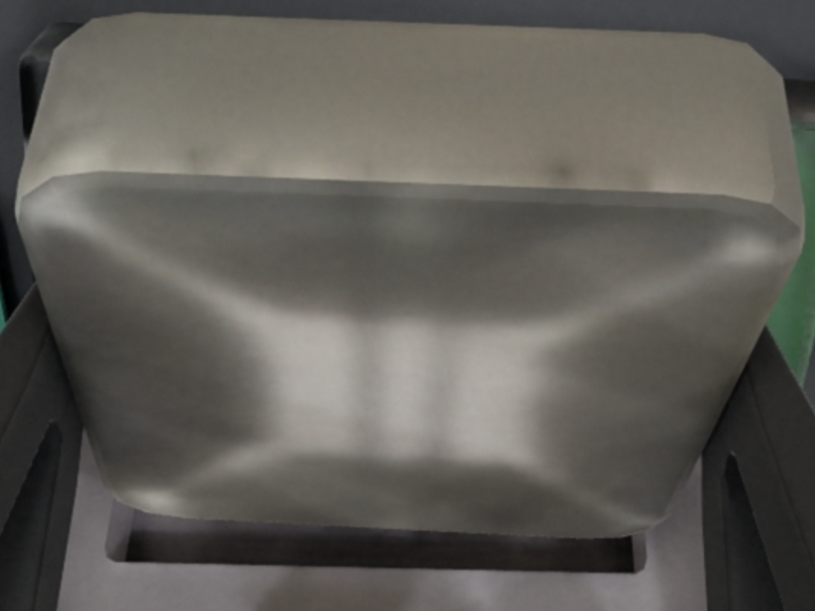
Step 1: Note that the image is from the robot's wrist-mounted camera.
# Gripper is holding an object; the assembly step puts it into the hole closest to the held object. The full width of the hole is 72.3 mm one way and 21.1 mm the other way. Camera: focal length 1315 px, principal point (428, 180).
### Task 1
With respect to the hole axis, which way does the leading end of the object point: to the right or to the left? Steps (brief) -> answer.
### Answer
Leading end at (389, 464)
50 mm back along its center line: (401, 257)
If it were straight, that would be at (375, 234)
The difference has a component of 24.0 px to the right
At about 9.83 px/mm, that's 24.0 / 9.83 = 2.4 mm
Its tail end leans asin(2.4 / 50) = 3° that way, so its leading end points to the left
Answer: Left
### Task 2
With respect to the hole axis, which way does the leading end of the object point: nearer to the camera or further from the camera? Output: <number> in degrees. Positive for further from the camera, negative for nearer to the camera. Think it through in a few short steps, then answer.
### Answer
If it were straight, the object would be seen about 27° from end-on
It's seen about 24° from end-on
Its tail end leans 27 - 24 = 3° nearer to the camera, so its leading end points further from the camera
Answer: 3
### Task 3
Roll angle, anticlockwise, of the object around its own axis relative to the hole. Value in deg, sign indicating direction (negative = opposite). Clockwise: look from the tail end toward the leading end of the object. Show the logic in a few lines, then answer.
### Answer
Across its leading end, its midline runs from (152, 451) to (623, 476)
Matched to the hole, that would run from (152, 453) to (623, 474)
So it's rolled about 0°
Answer: 0
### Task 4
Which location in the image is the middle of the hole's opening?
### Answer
(377, 494)
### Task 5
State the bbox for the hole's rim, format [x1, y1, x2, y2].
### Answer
[101, 421, 648, 574]
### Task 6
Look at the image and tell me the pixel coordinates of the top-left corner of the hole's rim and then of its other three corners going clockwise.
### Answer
(128, 421), (636, 431), (648, 574), (101, 561)
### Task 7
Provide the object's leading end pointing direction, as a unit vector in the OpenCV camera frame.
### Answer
[-0.05, 0.59, 0.80]
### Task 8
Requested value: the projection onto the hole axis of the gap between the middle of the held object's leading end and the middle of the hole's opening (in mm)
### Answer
9.2
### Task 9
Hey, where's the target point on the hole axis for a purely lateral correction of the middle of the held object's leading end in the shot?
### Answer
(375, 462)
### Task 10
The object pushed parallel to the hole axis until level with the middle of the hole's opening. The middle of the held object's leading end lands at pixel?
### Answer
(390, 495)
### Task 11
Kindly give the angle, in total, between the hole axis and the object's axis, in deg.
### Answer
4
